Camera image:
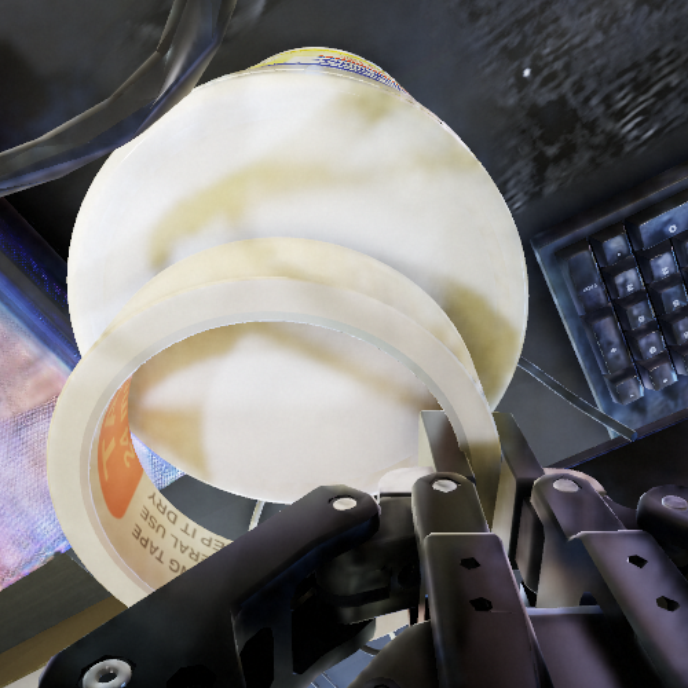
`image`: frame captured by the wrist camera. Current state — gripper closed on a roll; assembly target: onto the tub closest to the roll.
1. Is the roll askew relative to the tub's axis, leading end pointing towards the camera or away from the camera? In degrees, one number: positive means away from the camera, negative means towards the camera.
0
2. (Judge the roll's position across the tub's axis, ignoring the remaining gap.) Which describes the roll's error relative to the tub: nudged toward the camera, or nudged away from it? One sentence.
It's nudged away from the camera.
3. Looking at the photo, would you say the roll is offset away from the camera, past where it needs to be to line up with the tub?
Yes
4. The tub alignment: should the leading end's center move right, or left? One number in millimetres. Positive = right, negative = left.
0.8
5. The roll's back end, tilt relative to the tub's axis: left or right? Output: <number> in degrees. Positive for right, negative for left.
-1
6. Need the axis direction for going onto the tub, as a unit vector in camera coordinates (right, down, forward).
[-0.09, -0.48, 0.87]
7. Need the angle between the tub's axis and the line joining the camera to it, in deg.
23
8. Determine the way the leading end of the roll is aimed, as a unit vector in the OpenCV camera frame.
[-0.08, -0.48, 0.88]
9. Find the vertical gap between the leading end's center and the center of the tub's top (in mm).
1.8
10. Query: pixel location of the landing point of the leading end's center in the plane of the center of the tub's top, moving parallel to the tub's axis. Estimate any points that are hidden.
(292, 424)
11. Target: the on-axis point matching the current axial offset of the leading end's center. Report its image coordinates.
(306, 329)
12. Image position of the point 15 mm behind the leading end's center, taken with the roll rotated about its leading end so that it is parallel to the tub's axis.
(288, 461)
